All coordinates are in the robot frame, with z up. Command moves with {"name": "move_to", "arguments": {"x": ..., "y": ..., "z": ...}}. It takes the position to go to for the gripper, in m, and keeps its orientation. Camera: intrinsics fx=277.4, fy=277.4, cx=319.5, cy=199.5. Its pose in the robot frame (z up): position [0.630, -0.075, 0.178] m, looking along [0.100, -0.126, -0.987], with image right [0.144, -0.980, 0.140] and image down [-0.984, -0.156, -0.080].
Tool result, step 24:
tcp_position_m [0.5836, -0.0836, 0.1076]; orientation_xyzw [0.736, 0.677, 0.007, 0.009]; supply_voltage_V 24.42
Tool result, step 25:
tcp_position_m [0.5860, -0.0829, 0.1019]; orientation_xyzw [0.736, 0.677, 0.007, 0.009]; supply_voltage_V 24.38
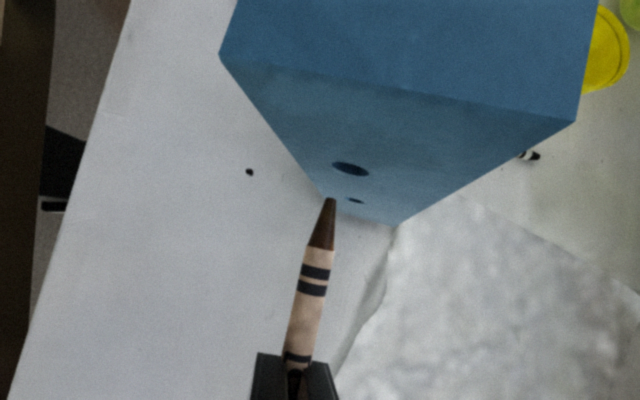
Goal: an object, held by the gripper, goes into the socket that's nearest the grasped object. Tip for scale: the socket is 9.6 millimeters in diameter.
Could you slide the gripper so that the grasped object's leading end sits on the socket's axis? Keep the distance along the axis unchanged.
{"name": "move_to", "arguments": {"x": 0.5858, "y": -0.0840, "z": 0.1103}}
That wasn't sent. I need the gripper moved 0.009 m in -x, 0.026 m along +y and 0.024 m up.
{"name": "move_to", "arguments": {"x": 0.5770, "y": -0.0569, "z": 0.1259}}
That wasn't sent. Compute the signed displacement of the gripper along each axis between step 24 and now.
[0.0024, 0.0007, -0.0057]
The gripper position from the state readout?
[0.5860, -0.0829, 0.1019]
